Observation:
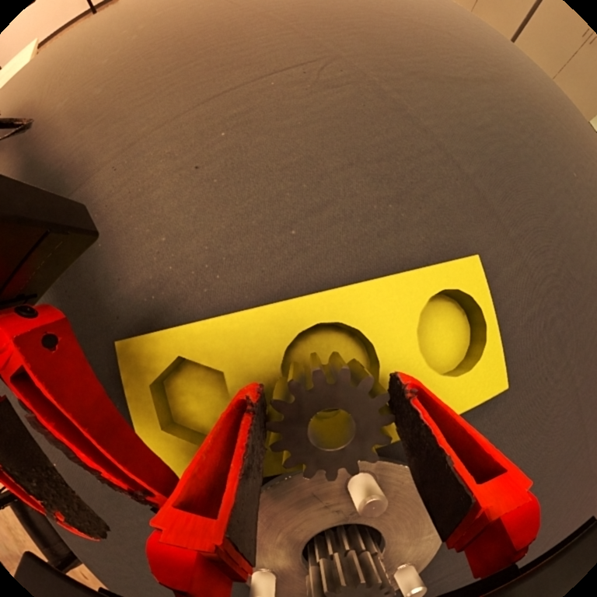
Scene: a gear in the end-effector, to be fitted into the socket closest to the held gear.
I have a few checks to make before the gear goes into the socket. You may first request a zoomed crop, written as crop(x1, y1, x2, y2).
crop(210, 320, 450, 560)
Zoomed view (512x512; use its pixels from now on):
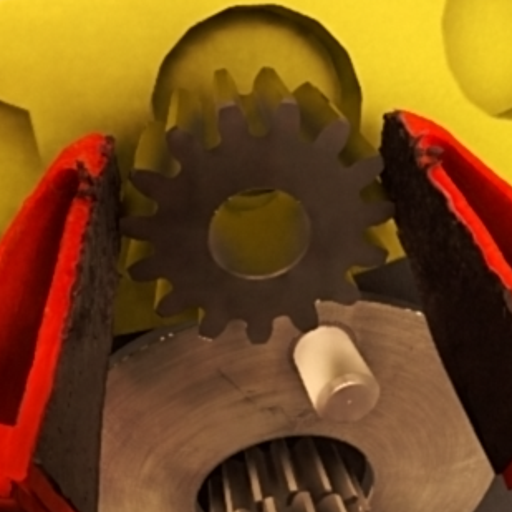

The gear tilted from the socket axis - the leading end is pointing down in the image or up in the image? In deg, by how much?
Up, 8°

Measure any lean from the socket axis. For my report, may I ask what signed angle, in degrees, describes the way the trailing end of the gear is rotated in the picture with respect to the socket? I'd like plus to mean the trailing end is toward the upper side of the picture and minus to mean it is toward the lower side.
-8°

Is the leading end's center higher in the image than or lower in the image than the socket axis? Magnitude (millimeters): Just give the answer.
Lower, 11.4 mm

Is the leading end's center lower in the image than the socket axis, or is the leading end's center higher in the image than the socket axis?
Lower

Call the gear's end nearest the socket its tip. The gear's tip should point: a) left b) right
a

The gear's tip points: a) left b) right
b
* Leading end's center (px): [246, 174]
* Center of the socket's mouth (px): [259, 111]
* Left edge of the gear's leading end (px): [133, 173]
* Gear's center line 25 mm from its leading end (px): [259, 233]
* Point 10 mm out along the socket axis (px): [267, 117]
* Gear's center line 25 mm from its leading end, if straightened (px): [267, 210]
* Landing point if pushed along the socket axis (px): [242, 168]
